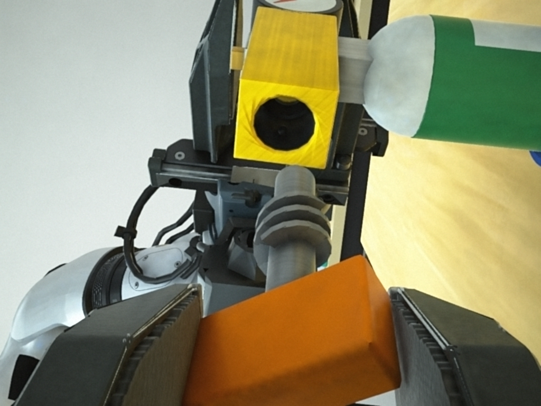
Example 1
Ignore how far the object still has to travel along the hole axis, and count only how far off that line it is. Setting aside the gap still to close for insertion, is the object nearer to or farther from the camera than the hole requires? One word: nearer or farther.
nearer
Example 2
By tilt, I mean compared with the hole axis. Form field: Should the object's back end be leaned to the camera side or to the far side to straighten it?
The back end should be leaned 3° to the far side.
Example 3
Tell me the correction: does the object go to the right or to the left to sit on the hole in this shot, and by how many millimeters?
To the left, 2.9 millimeters
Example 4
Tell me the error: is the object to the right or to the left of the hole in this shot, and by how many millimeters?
To the right, 2.9 millimeters
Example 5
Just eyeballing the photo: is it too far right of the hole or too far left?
It's too far right.
